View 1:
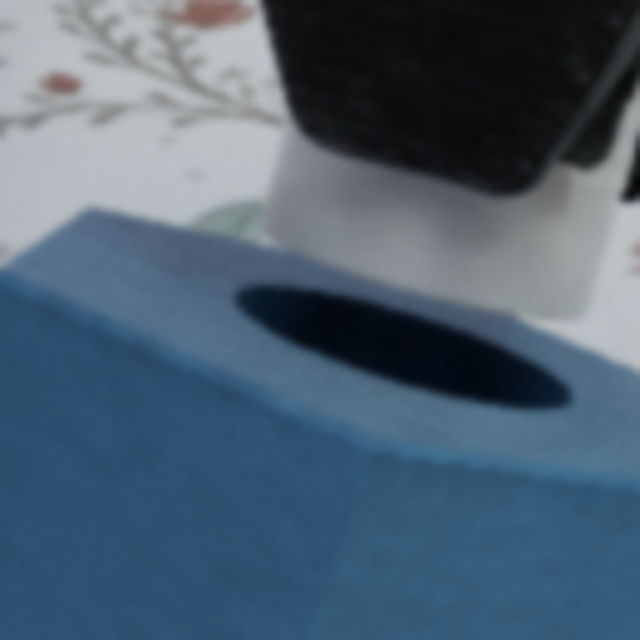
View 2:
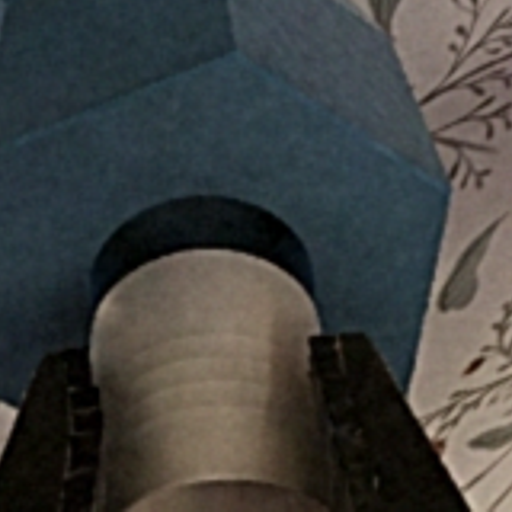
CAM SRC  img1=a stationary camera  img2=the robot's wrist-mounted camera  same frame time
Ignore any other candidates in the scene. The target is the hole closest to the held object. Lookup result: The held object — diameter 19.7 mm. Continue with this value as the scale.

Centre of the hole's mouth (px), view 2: (201, 291)
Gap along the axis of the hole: 5 mm
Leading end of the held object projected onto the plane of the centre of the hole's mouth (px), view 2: (201, 294)
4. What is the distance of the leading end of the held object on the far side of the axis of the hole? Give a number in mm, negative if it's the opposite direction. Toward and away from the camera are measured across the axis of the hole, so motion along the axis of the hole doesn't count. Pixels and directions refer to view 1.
0
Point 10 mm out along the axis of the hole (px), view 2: (209, 381)
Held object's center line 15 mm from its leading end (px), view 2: (217, 505)
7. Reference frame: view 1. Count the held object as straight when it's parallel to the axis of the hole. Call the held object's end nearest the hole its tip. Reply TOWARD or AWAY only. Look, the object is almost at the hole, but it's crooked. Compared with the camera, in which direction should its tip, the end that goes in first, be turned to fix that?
AWAY
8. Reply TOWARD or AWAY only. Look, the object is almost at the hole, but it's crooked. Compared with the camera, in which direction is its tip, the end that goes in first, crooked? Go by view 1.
TOWARD
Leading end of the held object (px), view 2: (205, 337)
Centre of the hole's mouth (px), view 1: (409, 347)
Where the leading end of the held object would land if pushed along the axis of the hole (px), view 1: (403, 344)
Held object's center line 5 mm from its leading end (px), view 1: (449, 195)
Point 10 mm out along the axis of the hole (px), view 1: (460, 198)
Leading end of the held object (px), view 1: (428, 271)
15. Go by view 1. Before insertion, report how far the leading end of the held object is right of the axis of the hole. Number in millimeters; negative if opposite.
0
